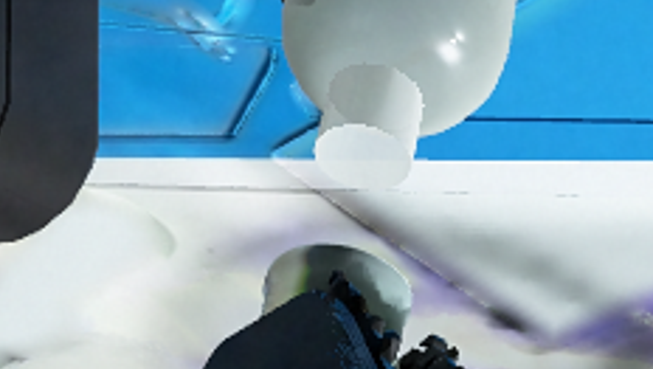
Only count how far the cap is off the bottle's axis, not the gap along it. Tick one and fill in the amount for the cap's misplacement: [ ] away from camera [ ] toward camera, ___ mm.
Toward camera, 5 mm
